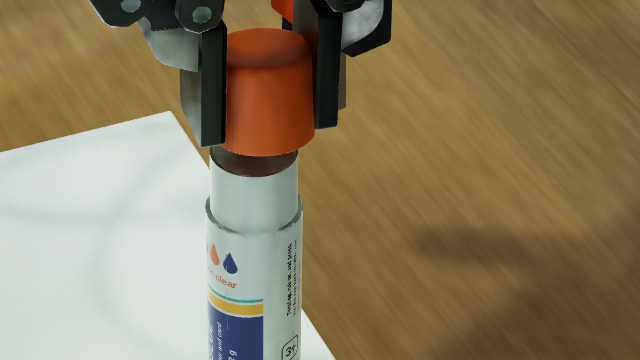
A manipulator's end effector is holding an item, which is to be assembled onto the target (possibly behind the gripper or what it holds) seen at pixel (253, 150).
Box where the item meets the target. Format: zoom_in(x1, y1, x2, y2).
zoom_in(170, 40, 370, 240)
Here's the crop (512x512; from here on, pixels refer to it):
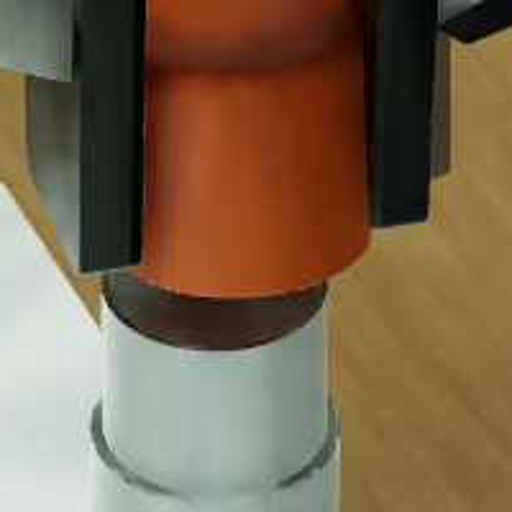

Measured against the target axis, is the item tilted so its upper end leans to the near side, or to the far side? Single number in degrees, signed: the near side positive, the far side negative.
-9

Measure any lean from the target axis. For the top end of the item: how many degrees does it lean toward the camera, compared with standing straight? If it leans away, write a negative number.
-9°

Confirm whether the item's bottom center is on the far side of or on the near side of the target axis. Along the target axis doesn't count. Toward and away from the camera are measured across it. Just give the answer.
Near side

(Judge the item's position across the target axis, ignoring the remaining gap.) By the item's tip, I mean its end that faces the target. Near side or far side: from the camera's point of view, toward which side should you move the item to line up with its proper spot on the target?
Far side

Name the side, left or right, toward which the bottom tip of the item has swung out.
right

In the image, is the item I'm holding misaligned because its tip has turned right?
Yes

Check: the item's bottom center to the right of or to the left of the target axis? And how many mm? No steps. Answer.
2.7 mm right

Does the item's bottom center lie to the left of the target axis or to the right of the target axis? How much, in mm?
2.7 mm right
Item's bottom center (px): (240, 237)
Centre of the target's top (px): (214, 282)
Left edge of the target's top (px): (100, 282)
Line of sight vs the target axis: 53°
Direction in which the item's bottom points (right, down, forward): [0.02, 0.88, 0.48]
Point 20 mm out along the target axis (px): (214, 128)
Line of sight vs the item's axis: 63°
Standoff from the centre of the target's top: 6.7 mm
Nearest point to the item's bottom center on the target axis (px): (214, 231)
